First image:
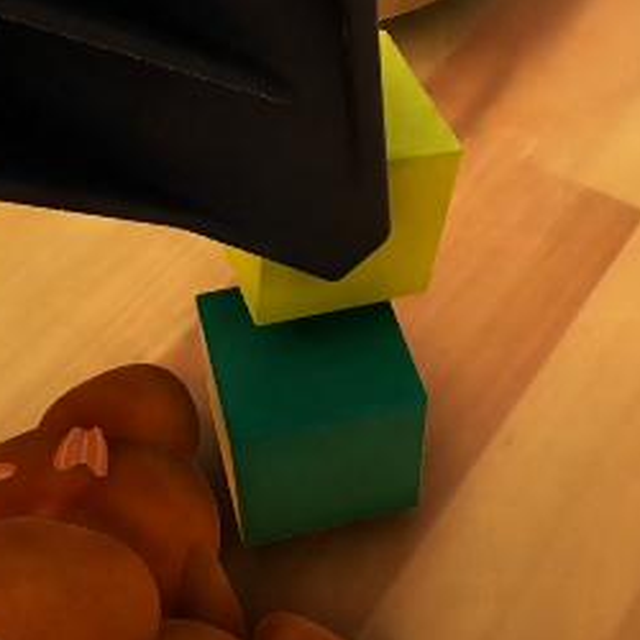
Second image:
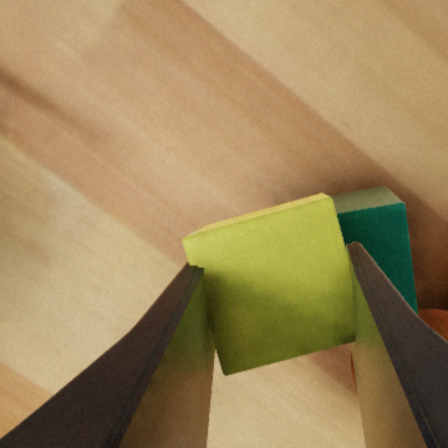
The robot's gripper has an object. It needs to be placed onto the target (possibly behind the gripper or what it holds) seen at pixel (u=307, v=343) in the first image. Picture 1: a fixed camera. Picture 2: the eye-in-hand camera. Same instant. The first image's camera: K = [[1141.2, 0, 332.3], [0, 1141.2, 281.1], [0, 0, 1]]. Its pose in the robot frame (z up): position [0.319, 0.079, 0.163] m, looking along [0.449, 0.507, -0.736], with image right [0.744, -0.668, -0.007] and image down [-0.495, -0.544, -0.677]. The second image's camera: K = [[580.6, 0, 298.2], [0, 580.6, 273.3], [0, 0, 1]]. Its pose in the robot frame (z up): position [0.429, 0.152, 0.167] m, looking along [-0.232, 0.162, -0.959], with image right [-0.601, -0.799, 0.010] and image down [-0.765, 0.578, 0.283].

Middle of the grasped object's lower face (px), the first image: [311, 244]
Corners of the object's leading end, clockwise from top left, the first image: [200, 196], [360, 171], [429, 293], [255, 328]
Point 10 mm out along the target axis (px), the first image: [305, 299]
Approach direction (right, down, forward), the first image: [0.01, 0.68, 0.74]
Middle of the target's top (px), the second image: [353, 270]
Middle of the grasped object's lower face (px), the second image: [280, 266]
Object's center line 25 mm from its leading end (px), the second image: [277, 285]
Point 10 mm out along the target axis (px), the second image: [357, 283]
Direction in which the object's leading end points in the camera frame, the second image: [0.00, -0.16, 0.99]
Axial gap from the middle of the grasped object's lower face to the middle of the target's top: 0.31 cm
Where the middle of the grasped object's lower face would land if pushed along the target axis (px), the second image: [280, 262]
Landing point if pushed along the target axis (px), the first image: [312, 257]
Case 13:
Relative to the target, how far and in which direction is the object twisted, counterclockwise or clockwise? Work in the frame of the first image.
It's twisted 6° counterclockwise.
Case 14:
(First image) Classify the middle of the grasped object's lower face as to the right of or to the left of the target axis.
Right
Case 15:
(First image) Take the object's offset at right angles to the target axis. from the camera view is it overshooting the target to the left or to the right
to the right
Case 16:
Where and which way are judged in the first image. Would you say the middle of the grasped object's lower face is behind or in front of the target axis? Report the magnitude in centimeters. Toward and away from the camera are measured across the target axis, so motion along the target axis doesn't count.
Behind, 1.80 cm
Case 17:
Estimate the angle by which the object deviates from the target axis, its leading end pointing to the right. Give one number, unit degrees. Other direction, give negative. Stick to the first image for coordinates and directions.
-7
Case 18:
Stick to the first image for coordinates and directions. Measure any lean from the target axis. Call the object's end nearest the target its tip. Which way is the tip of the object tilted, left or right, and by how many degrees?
Left, 7 degrees
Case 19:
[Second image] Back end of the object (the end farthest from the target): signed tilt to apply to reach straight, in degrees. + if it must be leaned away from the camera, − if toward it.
7°
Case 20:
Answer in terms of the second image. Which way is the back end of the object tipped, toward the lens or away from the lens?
Toward the lens
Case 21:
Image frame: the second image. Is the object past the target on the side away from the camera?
No
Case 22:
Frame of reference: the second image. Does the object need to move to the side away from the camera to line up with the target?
Yes
